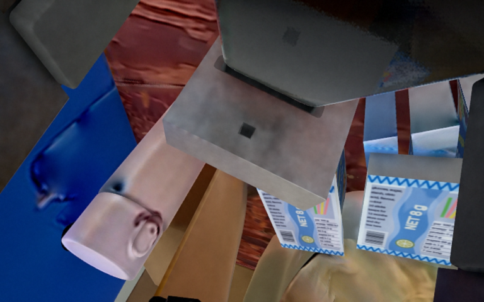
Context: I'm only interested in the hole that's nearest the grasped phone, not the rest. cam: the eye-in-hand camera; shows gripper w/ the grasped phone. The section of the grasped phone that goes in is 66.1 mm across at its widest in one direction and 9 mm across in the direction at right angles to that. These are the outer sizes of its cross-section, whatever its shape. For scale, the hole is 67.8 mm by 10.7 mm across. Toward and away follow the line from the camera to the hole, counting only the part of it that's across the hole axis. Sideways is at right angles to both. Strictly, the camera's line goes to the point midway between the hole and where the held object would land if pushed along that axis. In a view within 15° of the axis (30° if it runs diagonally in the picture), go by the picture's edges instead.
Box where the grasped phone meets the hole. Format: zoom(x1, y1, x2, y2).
zoom(170, 0, 410, 240)
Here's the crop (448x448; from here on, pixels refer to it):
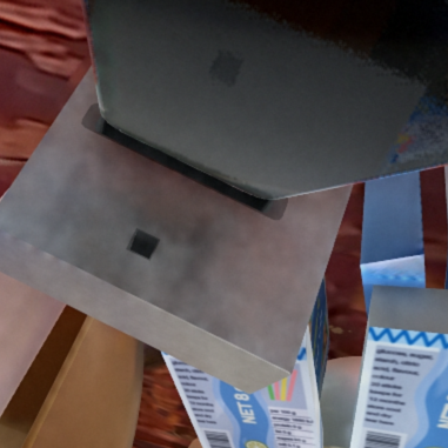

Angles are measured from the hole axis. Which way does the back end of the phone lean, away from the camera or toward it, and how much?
Toward the camera, 25 degrees.

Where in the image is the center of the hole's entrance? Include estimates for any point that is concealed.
(185, 160)

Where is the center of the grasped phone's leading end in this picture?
(189, 152)

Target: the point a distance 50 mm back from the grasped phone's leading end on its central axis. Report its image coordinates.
(222, 112)

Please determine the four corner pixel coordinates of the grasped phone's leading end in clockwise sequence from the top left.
(123, 105), (265, 175), (255, 198), (112, 128)

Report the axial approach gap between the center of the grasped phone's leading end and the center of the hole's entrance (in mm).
5 mm

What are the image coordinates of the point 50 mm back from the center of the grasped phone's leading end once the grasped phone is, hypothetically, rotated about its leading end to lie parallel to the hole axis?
(241, 37)

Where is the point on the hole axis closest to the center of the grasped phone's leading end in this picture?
(189, 151)

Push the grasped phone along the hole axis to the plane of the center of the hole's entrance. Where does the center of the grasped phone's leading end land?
(185, 161)
